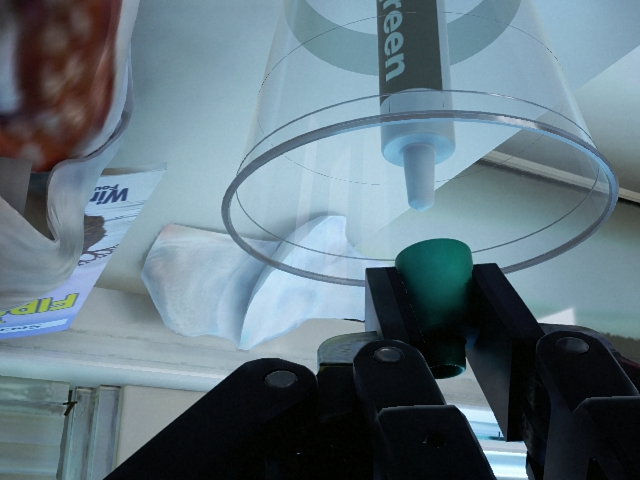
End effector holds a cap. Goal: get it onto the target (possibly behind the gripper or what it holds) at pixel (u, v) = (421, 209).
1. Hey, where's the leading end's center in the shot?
(432, 255)

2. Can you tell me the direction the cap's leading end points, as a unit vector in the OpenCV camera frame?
[-0.01, -0.88, 0.48]

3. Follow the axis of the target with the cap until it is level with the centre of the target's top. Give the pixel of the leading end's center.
(428, 208)

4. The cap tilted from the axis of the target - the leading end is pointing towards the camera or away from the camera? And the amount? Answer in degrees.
away, 5°

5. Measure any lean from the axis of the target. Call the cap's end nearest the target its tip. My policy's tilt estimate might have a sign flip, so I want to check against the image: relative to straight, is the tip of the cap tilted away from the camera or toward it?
The tip is tilted away from the camera.

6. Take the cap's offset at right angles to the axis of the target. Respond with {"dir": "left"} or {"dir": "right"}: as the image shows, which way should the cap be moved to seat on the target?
{"dir": "left"}

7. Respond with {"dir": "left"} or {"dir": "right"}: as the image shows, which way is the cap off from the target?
{"dir": "right"}

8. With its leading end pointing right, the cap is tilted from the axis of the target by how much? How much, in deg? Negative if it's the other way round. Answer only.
-1

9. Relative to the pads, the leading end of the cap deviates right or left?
right

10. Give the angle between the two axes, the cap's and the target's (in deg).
5°
